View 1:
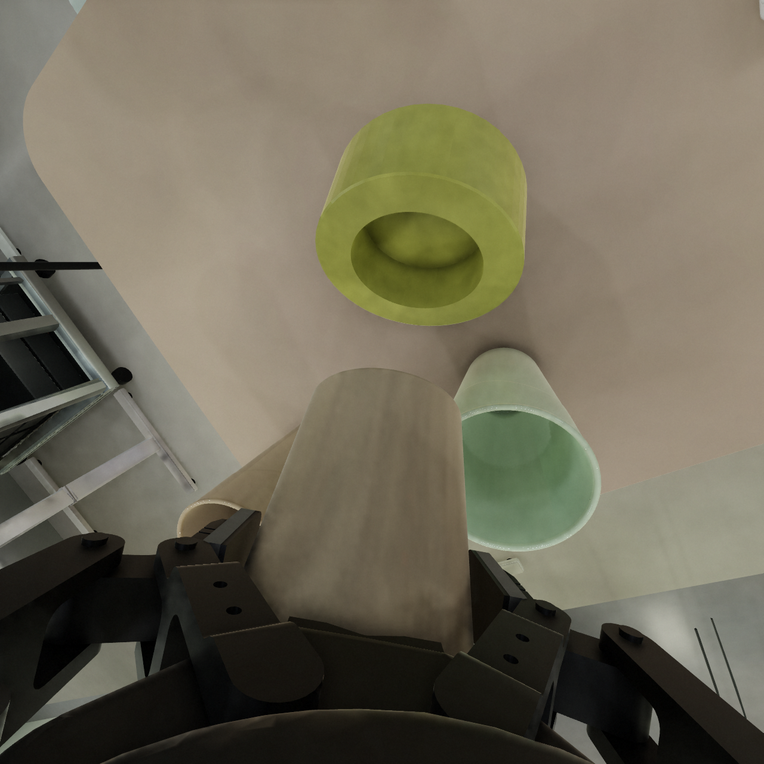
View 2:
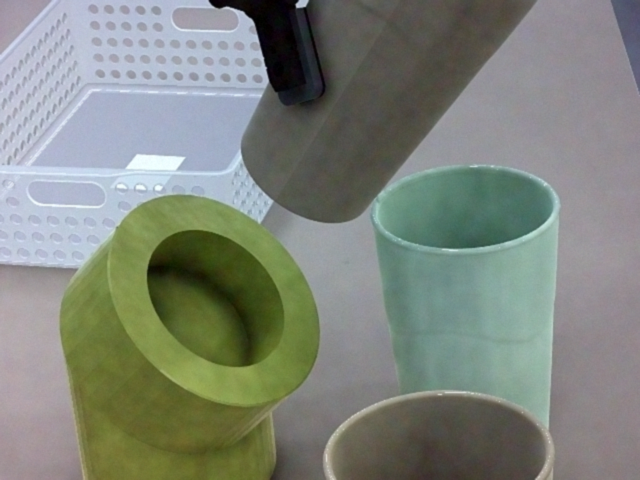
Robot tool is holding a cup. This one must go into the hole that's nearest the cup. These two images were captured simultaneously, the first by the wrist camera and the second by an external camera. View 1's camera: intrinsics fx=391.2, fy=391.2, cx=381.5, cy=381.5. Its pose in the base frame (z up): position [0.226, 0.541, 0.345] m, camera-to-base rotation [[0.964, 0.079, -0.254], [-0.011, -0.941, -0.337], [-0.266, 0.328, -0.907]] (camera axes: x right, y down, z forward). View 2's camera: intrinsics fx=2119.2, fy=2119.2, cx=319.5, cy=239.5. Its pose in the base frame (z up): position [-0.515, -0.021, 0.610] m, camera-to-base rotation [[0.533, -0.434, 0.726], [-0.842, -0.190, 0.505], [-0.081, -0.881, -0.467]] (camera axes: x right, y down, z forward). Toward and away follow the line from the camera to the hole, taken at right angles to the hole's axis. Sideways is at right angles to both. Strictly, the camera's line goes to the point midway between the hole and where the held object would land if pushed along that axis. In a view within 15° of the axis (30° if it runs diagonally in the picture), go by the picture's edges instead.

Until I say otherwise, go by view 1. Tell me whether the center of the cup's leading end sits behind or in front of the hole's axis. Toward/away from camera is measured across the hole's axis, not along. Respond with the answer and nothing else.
In front

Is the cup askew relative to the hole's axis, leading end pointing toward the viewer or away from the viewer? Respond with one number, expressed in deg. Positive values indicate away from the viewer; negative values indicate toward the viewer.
10

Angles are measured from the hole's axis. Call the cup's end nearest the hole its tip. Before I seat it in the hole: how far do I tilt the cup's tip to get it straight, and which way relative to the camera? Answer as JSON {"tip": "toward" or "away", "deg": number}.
{"tip": "toward", "deg": 10}
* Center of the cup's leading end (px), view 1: [385, 412]
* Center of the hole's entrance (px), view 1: [415, 267]
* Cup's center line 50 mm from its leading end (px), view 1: [366, 529]
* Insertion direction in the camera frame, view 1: [0.19, -0.89, 0.43]
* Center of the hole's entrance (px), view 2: [216, 297]
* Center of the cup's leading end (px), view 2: [304, 171]
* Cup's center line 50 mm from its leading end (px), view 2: [354, 93]
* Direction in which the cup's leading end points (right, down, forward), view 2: [-0.44, 0.65, 0.61]
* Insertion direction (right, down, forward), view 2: [-0.52, 0.51, 0.69]
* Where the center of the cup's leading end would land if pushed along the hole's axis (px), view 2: [202, 275]
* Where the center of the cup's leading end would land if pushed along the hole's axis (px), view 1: [417, 250]
